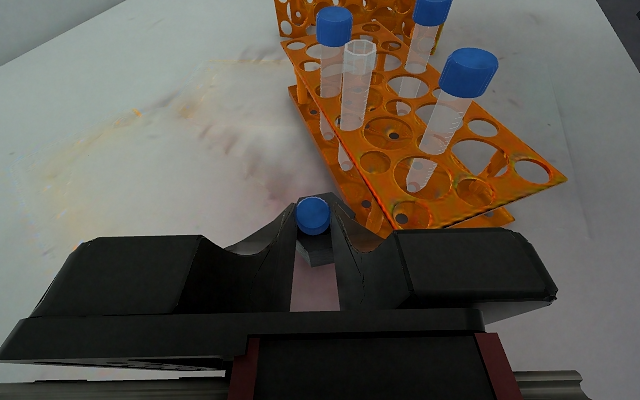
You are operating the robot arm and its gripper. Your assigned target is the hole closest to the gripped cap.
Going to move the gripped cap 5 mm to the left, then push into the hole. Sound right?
No. That move goes the wrong way. Tilt the gripped cap's upper end 13.3° further from the camera, pivoting on its leading end. Shift the gripped cap 5 mm to the right. Then push it straight in.
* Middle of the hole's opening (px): (320,219)
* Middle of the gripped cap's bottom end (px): (313,218)
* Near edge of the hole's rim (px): (322,235)
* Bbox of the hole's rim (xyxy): [303, 204, 338, 235]
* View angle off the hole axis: 28.6°
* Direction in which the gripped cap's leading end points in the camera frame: [0.01, 0.34, 0.94]
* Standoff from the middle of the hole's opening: 3 mm
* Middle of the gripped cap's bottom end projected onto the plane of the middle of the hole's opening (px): (313,220)
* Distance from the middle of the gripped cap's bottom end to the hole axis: 5 mm
